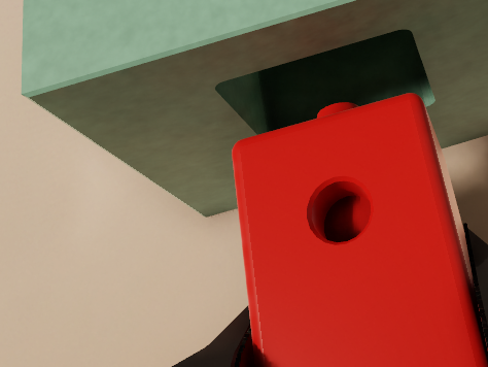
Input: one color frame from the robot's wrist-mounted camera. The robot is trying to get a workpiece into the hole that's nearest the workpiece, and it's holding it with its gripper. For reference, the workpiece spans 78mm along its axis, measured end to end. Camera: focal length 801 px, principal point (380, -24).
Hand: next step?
Shift the workpiece 2.4 mm towards the camera. Then push it straight in.
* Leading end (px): (337, 108)
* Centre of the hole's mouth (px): (334, 95)
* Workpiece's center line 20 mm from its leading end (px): (356, 205)
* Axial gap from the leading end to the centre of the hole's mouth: 1.7 mm
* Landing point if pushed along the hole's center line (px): (335, 100)
